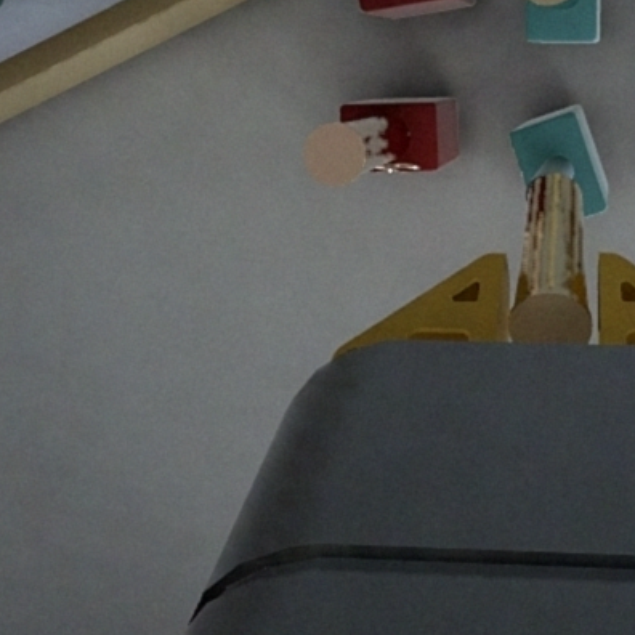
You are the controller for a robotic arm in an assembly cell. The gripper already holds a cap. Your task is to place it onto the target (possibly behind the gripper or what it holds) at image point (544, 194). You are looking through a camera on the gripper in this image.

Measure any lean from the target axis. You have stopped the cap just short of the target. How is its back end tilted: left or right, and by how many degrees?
Right, 3°
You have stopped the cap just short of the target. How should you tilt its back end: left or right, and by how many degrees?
Left, 3°
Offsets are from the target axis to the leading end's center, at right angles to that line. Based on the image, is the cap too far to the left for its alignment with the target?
No
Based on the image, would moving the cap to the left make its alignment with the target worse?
No
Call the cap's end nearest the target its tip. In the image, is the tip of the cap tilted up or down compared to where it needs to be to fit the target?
up
